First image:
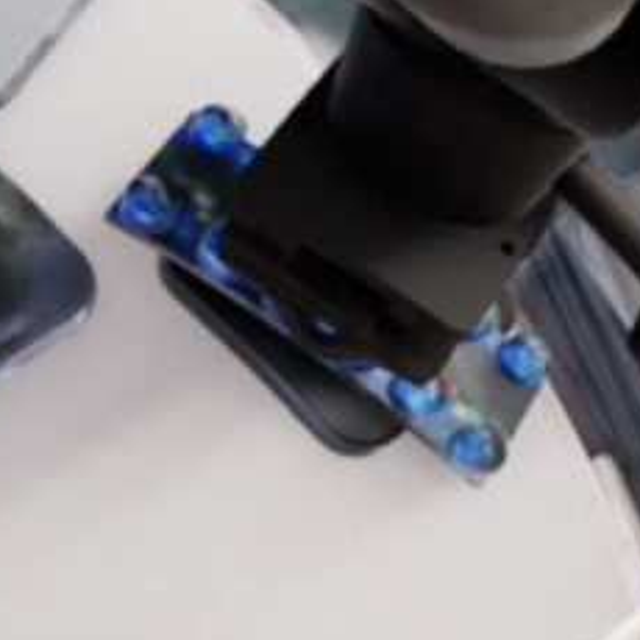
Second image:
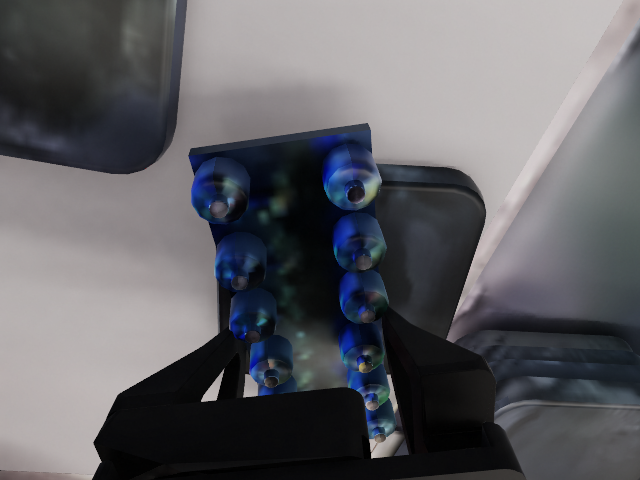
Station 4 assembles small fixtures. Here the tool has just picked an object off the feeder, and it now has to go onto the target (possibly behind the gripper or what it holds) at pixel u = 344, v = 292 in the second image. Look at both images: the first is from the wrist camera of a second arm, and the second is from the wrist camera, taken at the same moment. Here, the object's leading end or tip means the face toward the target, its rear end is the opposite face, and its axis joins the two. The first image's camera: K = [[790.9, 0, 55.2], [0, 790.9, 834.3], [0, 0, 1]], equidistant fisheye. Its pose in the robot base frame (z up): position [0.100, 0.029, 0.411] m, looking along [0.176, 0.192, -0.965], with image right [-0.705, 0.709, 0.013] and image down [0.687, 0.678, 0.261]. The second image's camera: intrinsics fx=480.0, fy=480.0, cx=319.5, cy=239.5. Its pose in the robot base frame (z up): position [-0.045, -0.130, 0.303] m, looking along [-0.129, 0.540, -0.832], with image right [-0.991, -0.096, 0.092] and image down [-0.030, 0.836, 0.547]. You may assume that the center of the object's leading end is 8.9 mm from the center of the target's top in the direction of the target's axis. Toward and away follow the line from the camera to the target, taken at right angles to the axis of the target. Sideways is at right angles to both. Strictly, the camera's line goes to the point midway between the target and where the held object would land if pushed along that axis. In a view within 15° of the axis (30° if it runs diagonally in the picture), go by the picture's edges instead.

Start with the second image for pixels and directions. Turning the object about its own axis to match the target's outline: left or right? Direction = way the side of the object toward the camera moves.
Right
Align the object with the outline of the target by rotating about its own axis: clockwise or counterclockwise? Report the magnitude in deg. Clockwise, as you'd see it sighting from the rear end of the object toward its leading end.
12 deg clockwise
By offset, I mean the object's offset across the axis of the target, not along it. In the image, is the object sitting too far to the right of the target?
No
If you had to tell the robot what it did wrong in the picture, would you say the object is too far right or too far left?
I'd say it's too far left.
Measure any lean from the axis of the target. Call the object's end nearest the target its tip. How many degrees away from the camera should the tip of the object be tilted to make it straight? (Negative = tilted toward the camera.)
2°
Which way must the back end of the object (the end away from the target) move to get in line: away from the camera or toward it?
Toward it
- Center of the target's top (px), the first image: (354, 272)
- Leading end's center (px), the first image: (341, 291)
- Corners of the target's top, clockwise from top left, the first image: (143, 248), (335, 112), (531, 312), (365, 467)
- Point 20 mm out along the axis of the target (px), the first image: (373, 251)
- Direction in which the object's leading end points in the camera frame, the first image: [-0.04, -0.29, 0.96]
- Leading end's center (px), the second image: (309, 309)
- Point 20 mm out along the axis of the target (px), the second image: (351, 321)
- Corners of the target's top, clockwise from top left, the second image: (215, 172), (499, 186), (436, 376), (220, 377)
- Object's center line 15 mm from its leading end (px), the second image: (312, 334)
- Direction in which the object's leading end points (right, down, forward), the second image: [-0.09, -0.58, 0.81]
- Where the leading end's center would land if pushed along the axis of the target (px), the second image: (308, 296)
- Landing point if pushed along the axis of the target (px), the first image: (333, 299)
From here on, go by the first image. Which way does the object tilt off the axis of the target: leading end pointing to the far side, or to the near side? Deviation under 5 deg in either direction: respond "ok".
ok
